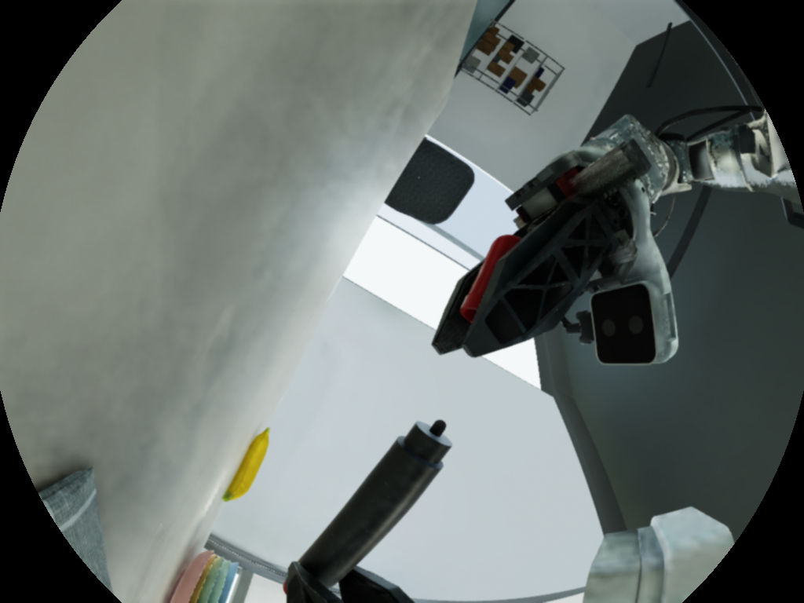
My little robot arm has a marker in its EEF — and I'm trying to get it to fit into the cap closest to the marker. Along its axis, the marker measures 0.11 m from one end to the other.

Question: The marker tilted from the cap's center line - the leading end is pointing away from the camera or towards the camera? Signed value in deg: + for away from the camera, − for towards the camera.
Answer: -7

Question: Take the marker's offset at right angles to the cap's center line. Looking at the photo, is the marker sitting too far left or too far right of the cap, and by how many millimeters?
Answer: Too far right, 2 mm

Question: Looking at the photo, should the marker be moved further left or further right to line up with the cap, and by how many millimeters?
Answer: Further left, 2 mm

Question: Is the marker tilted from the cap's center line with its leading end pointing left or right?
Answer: Right

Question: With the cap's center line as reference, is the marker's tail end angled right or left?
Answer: Left
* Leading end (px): (443, 420)
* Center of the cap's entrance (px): (483, 320)
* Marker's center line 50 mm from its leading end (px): (362, 524)
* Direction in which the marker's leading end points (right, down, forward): [0.54, -0.83, 0.10]
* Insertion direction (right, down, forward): [0.46, -0.85, 0.25]
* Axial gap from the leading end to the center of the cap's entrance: 36 mm
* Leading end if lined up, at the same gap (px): (437, 417)
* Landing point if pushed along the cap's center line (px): (489, 322)
